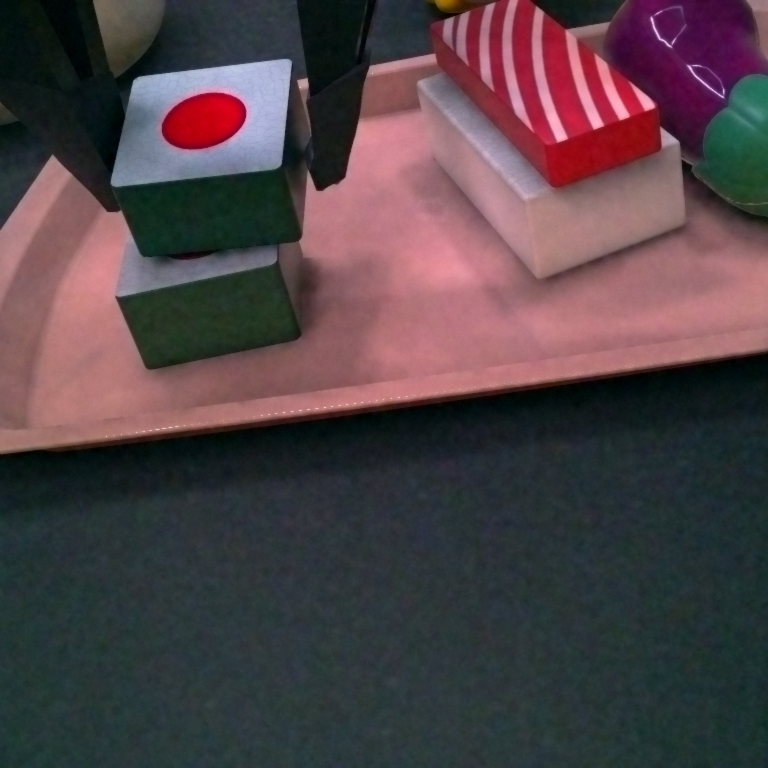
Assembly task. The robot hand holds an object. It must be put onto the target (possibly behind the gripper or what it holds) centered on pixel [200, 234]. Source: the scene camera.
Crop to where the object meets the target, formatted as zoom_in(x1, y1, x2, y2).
zoom_in(70, 0, 480, 410)
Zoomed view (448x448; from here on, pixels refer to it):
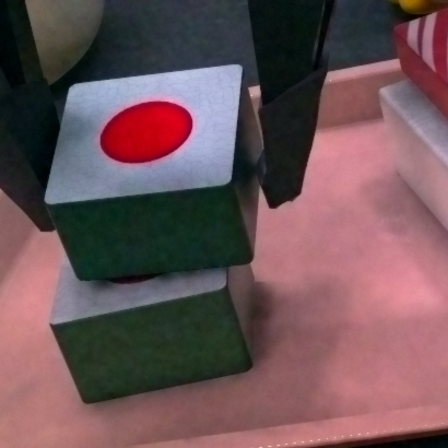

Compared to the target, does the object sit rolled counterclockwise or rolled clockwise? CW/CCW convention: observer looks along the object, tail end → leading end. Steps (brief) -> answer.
Across its leading end, its midline runs from (87, 220) to (259, 202)
Matched to the target, that would run from (87, 226) to (259, 196)
So it's rolled about 6° clockwise
So: Clockwise

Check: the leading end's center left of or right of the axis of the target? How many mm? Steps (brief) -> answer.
Leading end at (173, 211), target at (142, 256)
Gap along the axis ≈ 5.1 mm
Pushed straight on, it lands at (180, 232)
Its miss has a component of 43.4 px right
Scale that way ≈ 4.83 px/mm
Offset = 43.4 / 4.83 = 9.0 mm
So: Right, 9.0 mm

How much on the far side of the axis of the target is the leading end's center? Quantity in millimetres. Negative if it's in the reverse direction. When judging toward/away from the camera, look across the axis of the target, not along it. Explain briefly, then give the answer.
Leading end at (173, 211), target at (142, 256)
Gap along the axis ≈ 5.1 mm
Pushed straight on, it lands at (180, 232)
Its miss has a component of 10.9 px farther from the camera
Scale that way ≈ 2.33 px/mm
Offset = 10.9 / 2.33 = 4.7 mm
So: 4.7

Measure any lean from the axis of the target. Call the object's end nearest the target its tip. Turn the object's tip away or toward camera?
toward

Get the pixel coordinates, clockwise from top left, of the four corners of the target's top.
(66, 228), (231, 193), (227, 287), (45, 325)

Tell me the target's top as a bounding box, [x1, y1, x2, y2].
[45, 193, 231, 325]

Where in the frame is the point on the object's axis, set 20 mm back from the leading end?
(147, 136)

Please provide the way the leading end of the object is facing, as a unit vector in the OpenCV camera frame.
[0.15, 0.63, 0.76]

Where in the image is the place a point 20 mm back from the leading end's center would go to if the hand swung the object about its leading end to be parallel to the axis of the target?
(143, 125)
